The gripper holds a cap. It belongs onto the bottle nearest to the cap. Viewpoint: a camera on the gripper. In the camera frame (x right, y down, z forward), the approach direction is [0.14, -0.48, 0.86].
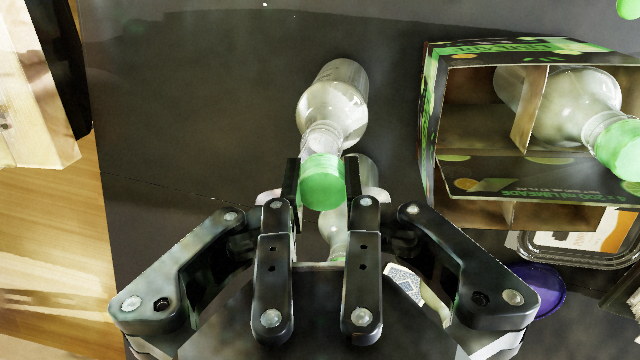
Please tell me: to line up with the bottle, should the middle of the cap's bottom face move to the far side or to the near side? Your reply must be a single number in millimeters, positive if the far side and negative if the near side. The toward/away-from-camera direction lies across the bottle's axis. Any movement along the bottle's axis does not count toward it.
-4.3
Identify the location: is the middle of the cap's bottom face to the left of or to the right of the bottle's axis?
Right
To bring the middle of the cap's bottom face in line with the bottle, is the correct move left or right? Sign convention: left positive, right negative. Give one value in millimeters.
5.0
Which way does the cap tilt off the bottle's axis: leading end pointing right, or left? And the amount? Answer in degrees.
9.1° left
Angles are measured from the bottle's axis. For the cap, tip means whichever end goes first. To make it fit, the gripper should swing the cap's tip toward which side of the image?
Right
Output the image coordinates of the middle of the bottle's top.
(317, 159)
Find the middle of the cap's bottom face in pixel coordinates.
(322, 172)
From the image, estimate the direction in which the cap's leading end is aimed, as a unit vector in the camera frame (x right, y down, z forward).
[0.01, -0.60, 0.80]
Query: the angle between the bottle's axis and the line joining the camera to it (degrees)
27.3
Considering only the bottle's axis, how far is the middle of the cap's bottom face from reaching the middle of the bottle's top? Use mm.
3.6 mm
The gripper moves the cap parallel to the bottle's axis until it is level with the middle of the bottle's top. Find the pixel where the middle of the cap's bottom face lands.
(323, 169)
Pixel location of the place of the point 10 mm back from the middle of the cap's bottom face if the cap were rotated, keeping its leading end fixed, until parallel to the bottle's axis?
(320, 181)
